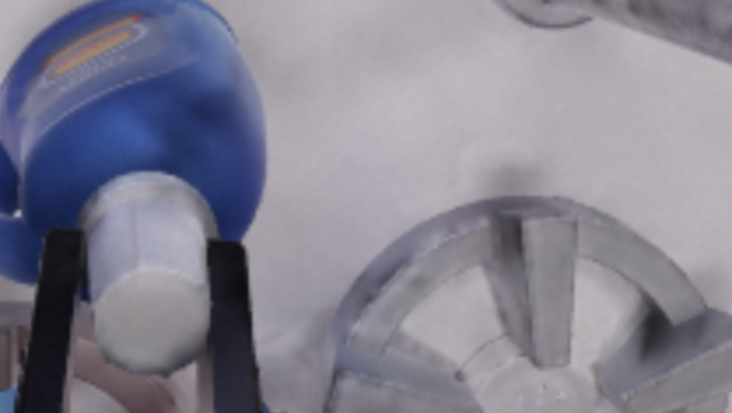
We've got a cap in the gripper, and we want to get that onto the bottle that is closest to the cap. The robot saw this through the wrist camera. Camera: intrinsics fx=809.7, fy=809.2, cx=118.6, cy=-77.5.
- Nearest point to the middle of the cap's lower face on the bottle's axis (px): (146, 234)
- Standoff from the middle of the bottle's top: 3 mm
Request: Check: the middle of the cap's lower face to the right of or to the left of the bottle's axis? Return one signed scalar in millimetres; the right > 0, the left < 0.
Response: 0
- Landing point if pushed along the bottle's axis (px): (144, 228)
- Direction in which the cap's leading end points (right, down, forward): [-0.02, -0.19, 0.98]
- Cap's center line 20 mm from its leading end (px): (152, 308)
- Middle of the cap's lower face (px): (145, 236)
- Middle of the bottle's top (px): (145, 226)
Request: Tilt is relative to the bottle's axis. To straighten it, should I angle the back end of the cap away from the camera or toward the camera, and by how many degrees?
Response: Toward the camera, 5.0 degrees
